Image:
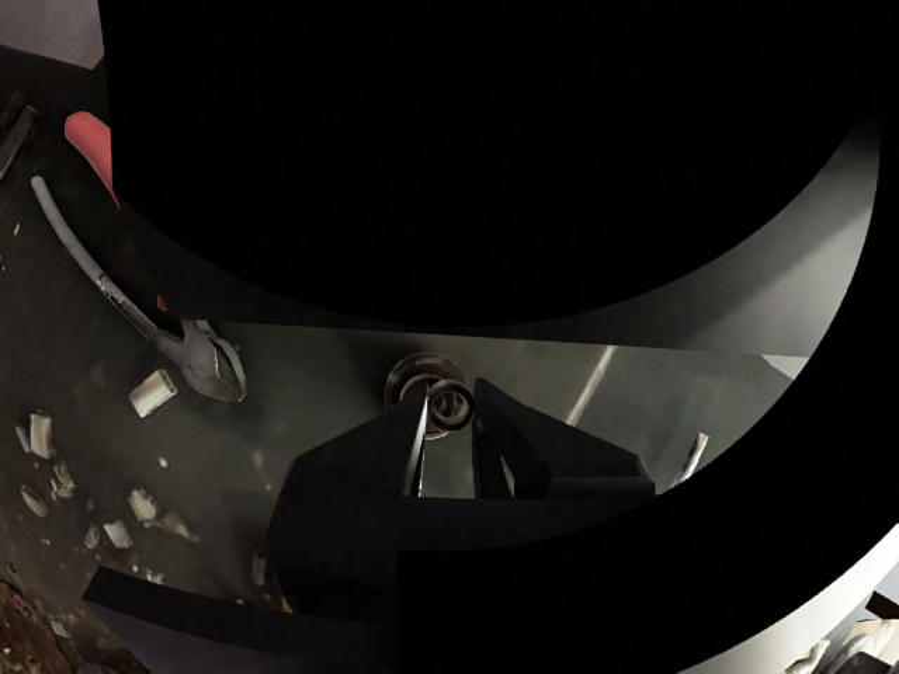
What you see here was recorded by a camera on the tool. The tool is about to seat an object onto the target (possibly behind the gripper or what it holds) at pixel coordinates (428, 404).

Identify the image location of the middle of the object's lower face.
[448, 402]
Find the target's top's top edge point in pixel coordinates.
[428, 376]
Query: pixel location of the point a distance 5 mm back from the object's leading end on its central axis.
[449, 405]
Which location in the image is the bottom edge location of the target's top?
[428, 432]
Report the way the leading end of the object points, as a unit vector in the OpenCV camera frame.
[-0.05, -0.05, 1.00]
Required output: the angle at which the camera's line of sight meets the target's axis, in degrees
13°
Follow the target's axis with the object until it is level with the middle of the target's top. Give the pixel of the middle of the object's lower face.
[448, 401]
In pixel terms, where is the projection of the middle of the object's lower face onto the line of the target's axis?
[428, 406]
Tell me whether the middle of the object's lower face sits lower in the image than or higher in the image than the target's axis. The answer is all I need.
Higher
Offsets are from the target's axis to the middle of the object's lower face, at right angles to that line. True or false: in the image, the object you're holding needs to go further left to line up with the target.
True
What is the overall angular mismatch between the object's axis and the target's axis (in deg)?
4°
